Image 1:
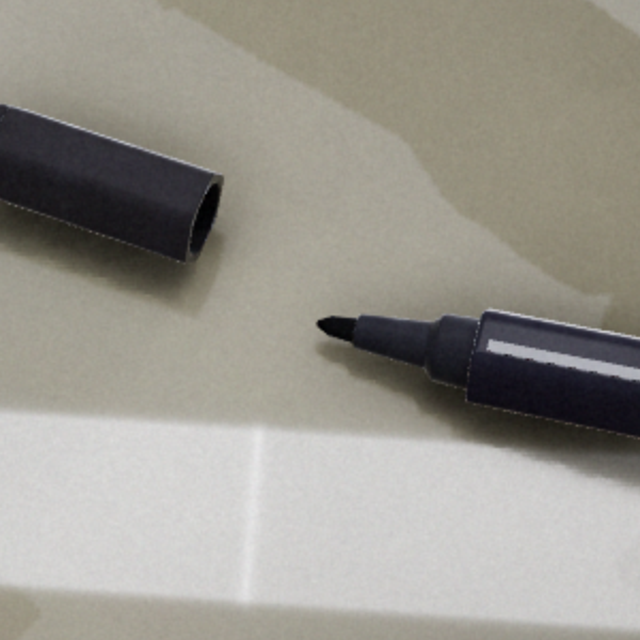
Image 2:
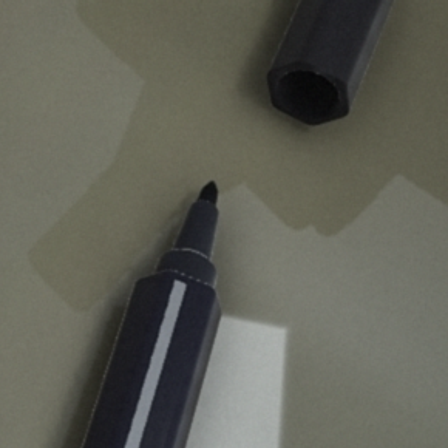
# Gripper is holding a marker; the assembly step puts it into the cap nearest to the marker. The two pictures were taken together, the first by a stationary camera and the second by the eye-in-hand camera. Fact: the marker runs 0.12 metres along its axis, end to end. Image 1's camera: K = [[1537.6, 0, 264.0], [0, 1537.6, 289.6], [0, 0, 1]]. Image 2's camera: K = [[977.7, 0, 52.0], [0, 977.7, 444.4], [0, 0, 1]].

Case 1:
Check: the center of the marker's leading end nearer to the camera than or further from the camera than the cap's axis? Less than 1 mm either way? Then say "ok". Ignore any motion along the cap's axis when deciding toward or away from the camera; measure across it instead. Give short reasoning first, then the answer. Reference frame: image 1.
Image 1: leading end at [316, 322], cap at [204, 218]
Image 2: leading end at [212, 181], cap at [307, 95]
Let g be the gap along the axis, d the offset away from image 1's camera, and s the offset downward in image 1
s ≈ 6.9 mm
In image 1 it looks 15.0 mm out along the axis: 0.97 g + 0.23 d = 15.0
In image 2 it looks 13.0 mm out along the axis: 0.76 g + 0.62 d + 0.19 s = 13.0
Solving: g = 15.5 mm, d = -0.1 mm
So: ok
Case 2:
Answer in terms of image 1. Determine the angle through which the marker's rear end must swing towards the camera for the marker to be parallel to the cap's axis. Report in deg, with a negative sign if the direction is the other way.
-3
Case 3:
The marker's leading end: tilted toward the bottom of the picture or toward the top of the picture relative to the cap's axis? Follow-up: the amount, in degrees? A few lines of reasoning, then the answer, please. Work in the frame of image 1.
Leading end at [316, 322]
20 mm back along its center line: [498, 359]
If it were straight, that would be at [492, 383]
The difference has a component of 24.9 px toward the top of the picture
At about 9.44 px/mm, that's 24.9 / 9.44 = 2.6 mm
Its rear end leans asin(2.6 / 20) = 7° that way, so its leading end points toward the bottom of the picture
So: Down, 7°
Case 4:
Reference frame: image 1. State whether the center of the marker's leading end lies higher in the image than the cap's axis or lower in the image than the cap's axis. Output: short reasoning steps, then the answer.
Leading end at [316, 322], cap at [204, 218]
Gap along the axis ≈ 15.5 mm
Pushed straight in, it lands at [184, 277]
Its miss has a component of 62.5 px toward the bottom of the picture
Scale that way ≈ 9.07 px/mm
Offset = 62.5 / 9.07 = 6.9 mm
So: Lower
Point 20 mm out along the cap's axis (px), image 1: [376, 275]
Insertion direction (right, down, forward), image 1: [-0.93, -0.32, 0.18]
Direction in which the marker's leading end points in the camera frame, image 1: [-0.96, -0.19, 0.22]
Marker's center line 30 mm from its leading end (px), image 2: [152, 386]
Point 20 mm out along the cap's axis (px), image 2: [253, 222]
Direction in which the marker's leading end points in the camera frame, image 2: [0.29, -0.88, 0.38]
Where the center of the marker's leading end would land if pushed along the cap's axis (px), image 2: [254, 86]
